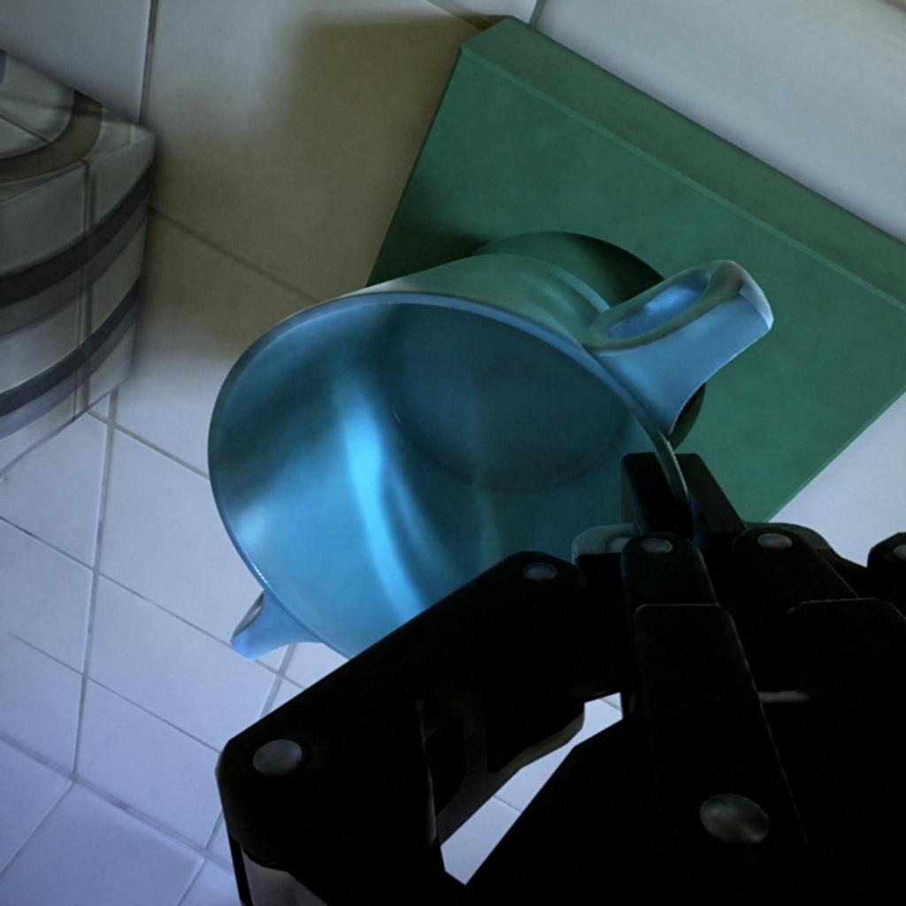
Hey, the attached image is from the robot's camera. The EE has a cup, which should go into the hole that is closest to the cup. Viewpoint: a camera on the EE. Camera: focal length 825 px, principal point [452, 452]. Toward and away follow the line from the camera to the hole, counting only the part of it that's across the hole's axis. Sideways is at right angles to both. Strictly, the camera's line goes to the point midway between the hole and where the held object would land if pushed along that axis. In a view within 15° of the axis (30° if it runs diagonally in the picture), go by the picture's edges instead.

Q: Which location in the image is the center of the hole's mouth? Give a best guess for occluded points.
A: [555, 370]

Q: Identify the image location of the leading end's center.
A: [506, 374]

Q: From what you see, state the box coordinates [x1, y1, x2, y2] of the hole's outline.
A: [421, 231, 706, 486]

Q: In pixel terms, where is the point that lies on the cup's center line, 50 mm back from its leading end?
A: [454, 484]

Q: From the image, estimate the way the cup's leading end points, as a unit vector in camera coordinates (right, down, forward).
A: [0.27, -0.54, 0.80]

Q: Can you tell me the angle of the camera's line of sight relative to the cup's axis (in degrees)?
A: 31°

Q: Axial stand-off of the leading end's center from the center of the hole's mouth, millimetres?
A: 11.5 mm

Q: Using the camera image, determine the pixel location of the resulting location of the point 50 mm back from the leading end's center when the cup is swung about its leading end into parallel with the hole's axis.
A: [438, 490]

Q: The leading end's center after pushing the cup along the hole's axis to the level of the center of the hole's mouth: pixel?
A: [518, 353]

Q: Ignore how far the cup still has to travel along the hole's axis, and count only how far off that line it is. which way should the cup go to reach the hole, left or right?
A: right

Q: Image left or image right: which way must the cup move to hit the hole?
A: Image right

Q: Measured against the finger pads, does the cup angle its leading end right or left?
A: right

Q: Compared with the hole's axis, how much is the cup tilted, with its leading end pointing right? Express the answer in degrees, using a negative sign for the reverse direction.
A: -3

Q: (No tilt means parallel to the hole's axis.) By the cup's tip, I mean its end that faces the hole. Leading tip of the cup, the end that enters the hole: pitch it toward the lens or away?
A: Toward the lens

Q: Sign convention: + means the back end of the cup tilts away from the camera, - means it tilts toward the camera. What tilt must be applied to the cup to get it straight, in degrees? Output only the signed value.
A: +4
